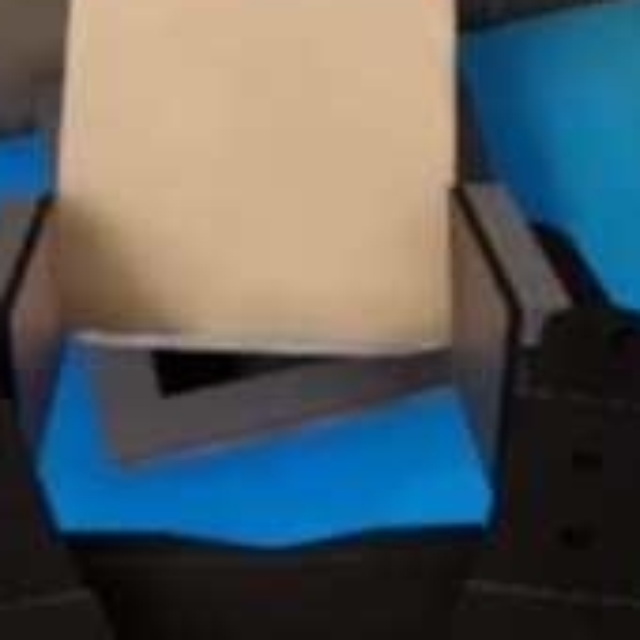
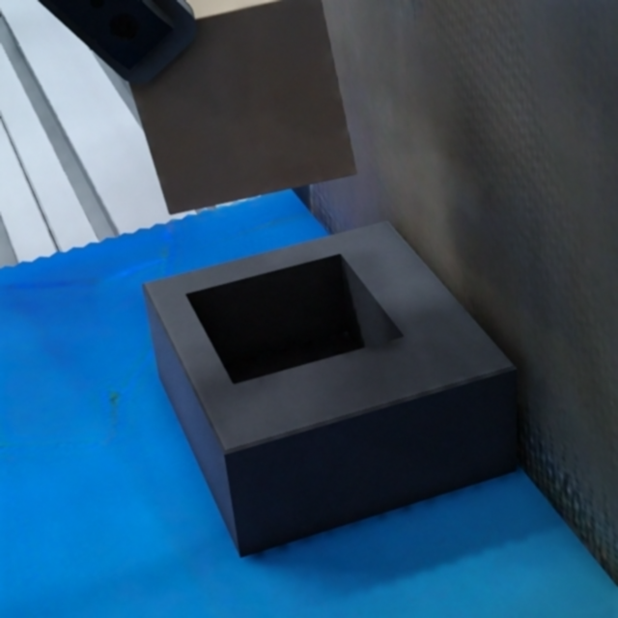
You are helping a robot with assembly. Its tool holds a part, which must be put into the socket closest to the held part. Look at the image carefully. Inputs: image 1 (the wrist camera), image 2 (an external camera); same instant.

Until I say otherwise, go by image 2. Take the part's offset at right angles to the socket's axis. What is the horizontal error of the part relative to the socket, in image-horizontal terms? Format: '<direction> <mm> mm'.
left 3.6 mm
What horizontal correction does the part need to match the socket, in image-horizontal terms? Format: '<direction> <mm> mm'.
right 3.6 mm
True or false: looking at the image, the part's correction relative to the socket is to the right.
True
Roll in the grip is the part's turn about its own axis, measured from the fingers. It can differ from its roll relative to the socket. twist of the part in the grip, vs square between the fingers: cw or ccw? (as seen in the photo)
cw
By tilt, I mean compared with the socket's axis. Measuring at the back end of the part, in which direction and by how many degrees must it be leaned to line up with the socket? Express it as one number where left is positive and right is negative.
-7°
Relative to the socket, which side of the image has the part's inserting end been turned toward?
Right
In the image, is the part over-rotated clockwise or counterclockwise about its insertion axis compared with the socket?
clockwise
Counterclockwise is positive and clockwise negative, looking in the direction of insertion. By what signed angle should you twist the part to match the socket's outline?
+15°
